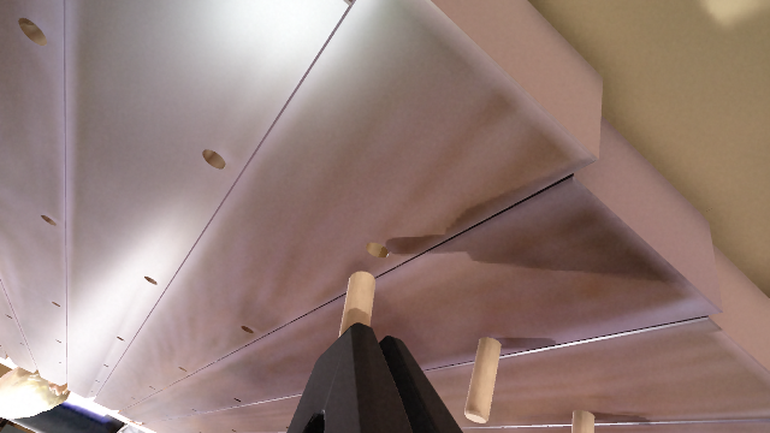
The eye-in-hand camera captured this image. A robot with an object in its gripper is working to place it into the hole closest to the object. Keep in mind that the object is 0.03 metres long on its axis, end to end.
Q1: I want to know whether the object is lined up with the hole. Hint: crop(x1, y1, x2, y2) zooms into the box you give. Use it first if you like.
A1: crop(290, 210, 420, 340)
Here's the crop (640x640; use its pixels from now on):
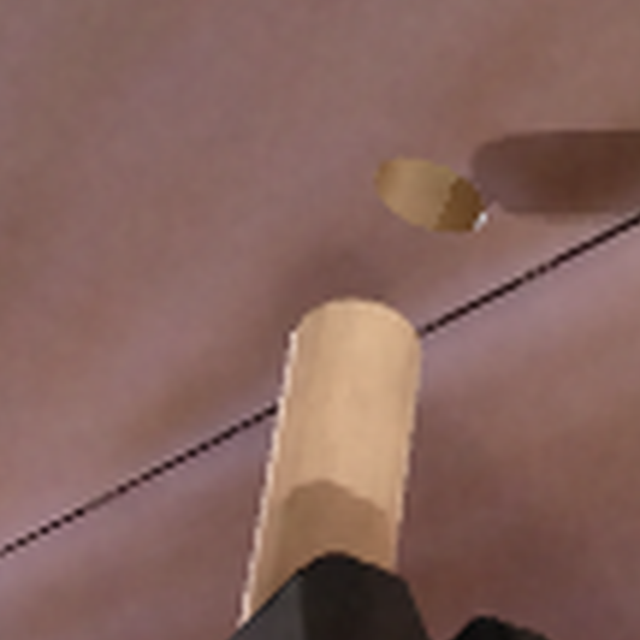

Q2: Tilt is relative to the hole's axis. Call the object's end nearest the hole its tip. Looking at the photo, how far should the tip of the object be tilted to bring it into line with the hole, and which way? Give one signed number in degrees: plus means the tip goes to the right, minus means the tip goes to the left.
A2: 13°
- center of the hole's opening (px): (429, 196)
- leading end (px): (360, 328)
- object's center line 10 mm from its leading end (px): (326, 537)
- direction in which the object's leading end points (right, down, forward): [0.10, -0.77, 0.63]
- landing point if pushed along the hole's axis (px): (418, 196)
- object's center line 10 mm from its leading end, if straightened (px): (273, 526)
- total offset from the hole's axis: 0.7 mm
